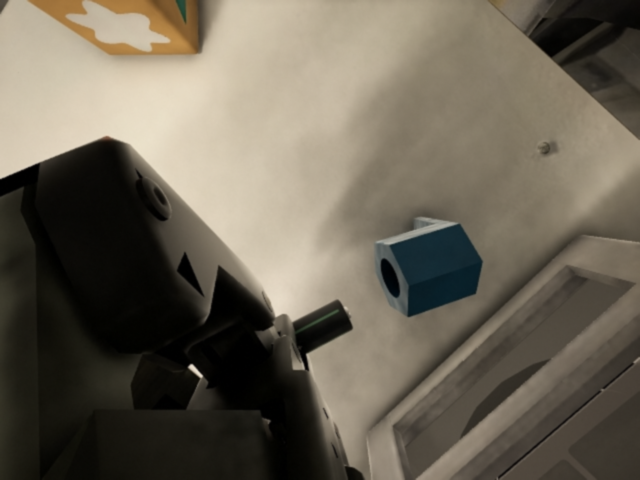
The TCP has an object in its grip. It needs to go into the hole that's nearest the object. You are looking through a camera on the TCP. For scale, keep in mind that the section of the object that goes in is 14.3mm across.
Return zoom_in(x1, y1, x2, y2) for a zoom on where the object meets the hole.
zoom_in(280, 220, 480, 420)
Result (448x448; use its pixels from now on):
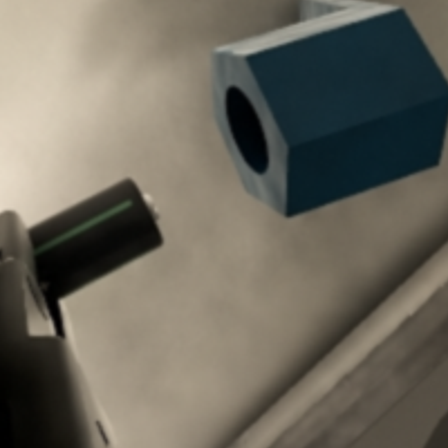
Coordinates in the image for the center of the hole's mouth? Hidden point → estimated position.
(245, 129)
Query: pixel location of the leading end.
(154, 205)
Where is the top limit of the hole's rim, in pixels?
(229, 86)
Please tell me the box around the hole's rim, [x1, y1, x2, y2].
[225, 85, 268, 174]
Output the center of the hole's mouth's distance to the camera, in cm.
13.9 cm
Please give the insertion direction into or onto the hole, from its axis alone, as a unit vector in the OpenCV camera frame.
[0.95, -0.28, 0.16]
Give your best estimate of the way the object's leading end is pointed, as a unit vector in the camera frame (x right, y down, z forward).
[0.90, -0.44, 0.07]
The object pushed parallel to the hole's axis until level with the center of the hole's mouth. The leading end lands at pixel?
(260, 169)
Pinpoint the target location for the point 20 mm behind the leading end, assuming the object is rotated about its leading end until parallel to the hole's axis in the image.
(52, 239)
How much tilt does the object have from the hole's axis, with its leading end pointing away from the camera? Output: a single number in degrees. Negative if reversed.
-7
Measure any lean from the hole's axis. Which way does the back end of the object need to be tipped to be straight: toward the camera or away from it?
The back end needs to be tipped toward the camera.
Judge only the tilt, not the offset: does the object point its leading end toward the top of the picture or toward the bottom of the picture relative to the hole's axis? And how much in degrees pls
Up, 8°
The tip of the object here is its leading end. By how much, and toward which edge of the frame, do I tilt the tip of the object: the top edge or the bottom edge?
8° toward the bottom edge
